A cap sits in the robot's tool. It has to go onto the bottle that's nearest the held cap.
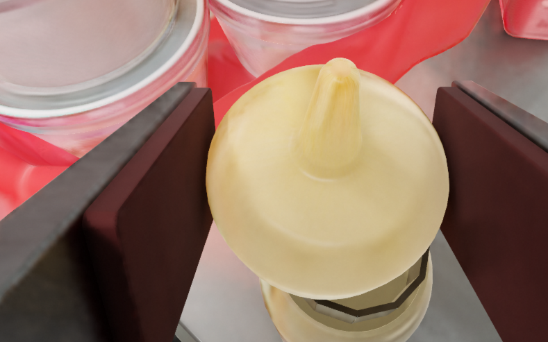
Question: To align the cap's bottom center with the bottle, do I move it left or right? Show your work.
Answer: Bottom at (322, 187), bottle at (355, 236)
Gap along the axis ≈ 21.9 mm
Pushed straight on, it lands at (318, 223)
Its miss has a component of 38.3 px left
Scale that way ≈ 4.06 px/mm
Offset = 38.3 / 4.06 = 9.4 mm
Answer: right
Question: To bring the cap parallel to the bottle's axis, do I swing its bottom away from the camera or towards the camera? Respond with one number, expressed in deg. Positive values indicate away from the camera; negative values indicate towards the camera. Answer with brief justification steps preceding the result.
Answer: Bottom at (322, 187)
30 mm back along its center line: (333, 118)
If it were straight, that would be at (331, 97)
The difference has a component of 20.0 px towards the camera
At about 6.03 px/mm, that's 20.0 / 6.03 = 3.3 mm
Its upper end leans asin(3.3 / 30) = 6° that way, so its bottom points away from the camera
Answer: -6
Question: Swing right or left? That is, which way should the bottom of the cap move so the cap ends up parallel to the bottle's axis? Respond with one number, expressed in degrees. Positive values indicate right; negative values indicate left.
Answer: +2
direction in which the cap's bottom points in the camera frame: [0.03, 0.41, 0.91]
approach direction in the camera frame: [0.03, 0.52, 0.86]
